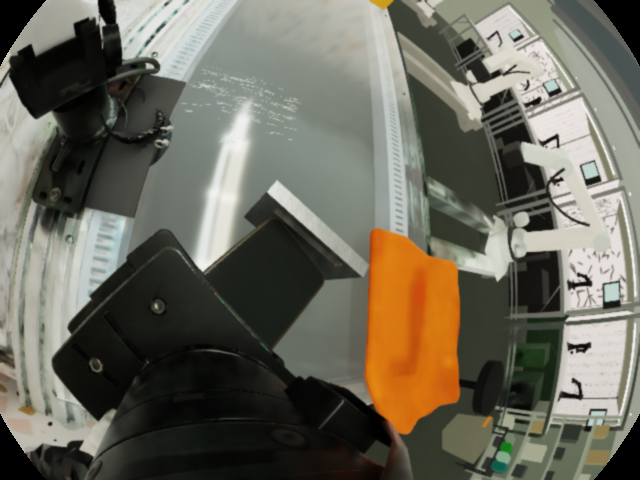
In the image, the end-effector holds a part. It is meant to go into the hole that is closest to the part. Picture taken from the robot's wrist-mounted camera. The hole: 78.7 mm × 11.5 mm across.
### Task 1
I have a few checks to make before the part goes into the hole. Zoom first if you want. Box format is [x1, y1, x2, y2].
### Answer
[180, 180, 390, 390]
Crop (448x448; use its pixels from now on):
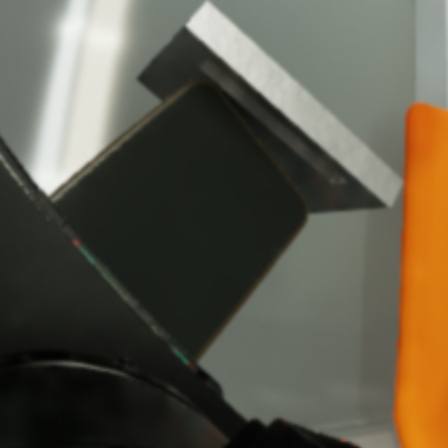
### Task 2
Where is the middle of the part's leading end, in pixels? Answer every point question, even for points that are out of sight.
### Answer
[256, 145]
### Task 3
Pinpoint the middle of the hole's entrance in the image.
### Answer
[274, 125]
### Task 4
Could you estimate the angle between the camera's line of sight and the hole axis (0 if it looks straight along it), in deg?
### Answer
65°
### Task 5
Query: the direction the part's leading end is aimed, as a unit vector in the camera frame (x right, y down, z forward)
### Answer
[0.51, -0.55, 0.66]
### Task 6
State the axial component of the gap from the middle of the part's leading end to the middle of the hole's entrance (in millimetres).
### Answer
6.9 mm
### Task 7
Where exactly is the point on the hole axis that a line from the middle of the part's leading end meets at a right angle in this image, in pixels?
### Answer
[265, 138]
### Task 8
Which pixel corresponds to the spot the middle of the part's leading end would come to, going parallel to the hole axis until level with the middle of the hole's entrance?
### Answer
[265, 133]
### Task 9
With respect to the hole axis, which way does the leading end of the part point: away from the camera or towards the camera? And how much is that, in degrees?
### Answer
Away, 15°
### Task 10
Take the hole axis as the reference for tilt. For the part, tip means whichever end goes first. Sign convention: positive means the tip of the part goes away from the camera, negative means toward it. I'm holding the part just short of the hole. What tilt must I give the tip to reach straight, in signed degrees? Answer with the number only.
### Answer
-15
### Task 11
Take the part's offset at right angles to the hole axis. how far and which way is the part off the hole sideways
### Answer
1.5 mm left
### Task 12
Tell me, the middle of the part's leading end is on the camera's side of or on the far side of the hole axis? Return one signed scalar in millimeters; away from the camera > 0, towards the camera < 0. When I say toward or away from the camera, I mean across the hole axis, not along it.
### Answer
+11.4
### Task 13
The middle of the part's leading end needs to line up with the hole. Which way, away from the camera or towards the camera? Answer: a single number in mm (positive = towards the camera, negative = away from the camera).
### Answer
+11.4
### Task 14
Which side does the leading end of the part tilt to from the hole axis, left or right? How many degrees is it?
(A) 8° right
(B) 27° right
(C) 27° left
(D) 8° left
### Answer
A
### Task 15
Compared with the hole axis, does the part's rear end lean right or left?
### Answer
Left
